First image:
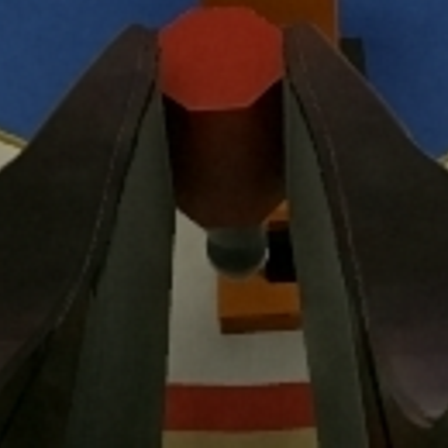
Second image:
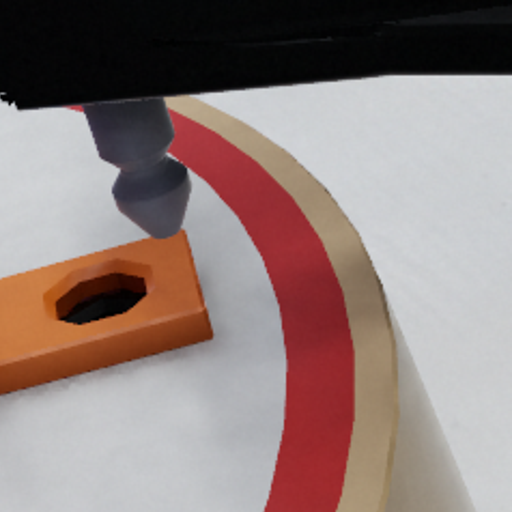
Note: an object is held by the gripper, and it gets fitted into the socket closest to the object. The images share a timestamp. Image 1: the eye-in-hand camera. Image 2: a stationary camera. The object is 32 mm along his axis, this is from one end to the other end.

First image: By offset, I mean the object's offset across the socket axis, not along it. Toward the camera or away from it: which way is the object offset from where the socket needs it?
Toward

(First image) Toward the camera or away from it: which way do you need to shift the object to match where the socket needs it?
Away

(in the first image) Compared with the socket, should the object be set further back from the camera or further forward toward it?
Further back

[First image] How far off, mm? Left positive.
5 mm
